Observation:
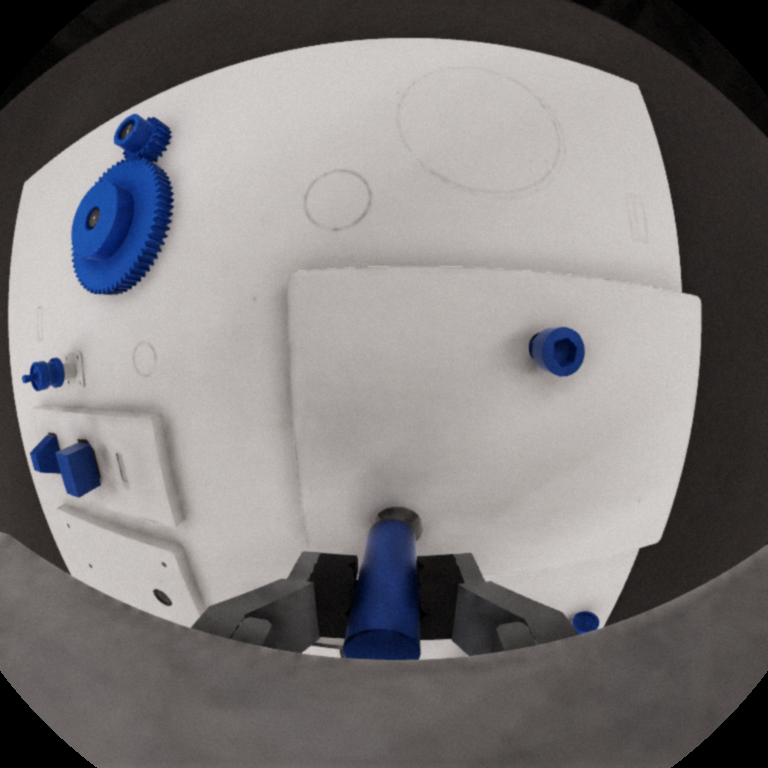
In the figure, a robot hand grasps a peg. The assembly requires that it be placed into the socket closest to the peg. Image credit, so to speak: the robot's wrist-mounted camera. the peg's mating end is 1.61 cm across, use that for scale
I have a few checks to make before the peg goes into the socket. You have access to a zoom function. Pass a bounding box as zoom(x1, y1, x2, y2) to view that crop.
zoom(290, 430, 550, 690)
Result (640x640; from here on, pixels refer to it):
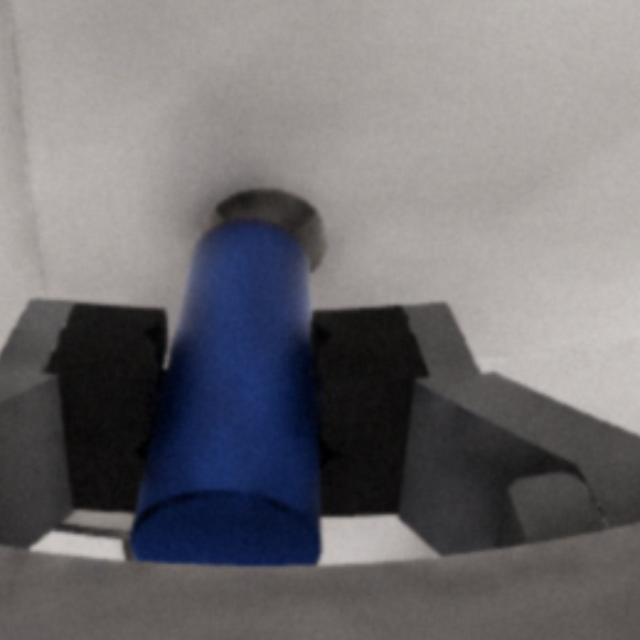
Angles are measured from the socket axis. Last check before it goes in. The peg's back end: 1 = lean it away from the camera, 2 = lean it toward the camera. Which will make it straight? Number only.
1
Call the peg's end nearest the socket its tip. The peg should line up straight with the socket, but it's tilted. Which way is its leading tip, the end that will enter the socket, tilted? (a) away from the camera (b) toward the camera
a
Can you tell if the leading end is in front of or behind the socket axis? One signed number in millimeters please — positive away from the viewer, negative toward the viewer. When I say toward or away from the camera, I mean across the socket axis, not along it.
3.4
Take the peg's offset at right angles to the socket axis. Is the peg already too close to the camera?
No
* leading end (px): (249, 267)
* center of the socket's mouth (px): (264, 241)
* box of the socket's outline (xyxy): [201, 189, 326, 289]
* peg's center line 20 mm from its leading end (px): (243, 353)
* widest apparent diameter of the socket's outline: 125 px
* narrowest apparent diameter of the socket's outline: 100 px
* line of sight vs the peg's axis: 30.9°
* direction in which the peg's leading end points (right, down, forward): [0.06, -0.07, 1.00]
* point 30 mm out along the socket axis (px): (257, 396)
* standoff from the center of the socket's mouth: 1.6 mm
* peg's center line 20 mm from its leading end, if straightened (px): (242, 365)
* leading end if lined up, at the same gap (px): (263, 248)
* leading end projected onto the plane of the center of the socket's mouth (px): (250, 261)
